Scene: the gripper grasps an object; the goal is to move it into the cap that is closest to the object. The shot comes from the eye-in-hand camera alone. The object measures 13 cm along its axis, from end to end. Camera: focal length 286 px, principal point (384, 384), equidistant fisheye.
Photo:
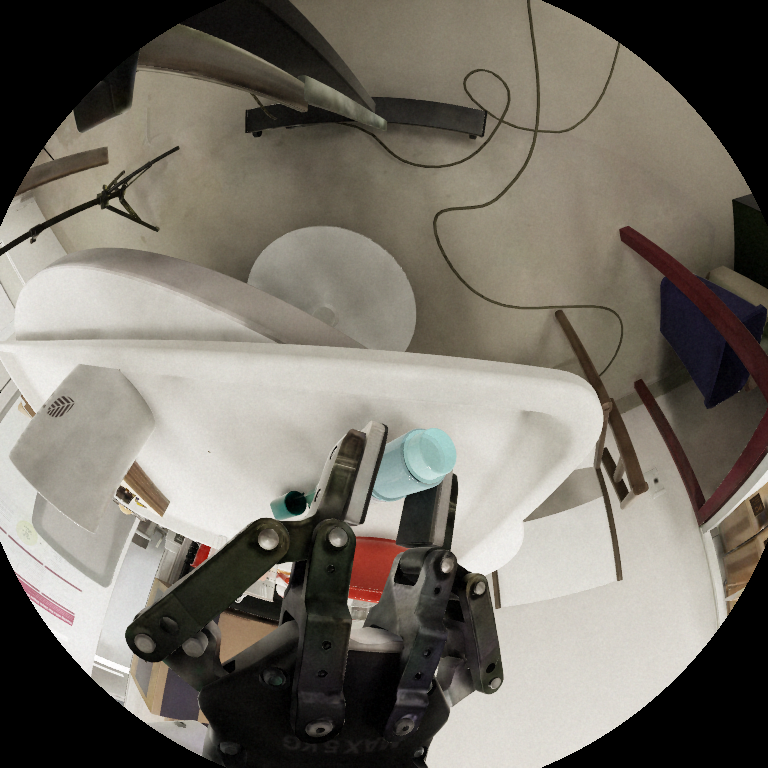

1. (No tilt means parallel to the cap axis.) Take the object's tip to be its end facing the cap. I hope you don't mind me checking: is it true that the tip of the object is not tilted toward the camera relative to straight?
Yes

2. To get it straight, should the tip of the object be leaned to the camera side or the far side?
Lean it 14° to the camera side.

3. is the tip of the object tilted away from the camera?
yes

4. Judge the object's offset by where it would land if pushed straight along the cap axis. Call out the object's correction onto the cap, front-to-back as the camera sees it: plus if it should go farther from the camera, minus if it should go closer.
-9 mm

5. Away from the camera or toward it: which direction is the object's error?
Away from the camera.

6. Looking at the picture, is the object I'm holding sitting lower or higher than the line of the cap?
lower

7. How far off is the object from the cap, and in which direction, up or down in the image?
3 mm down

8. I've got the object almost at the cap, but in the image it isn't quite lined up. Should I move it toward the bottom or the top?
top
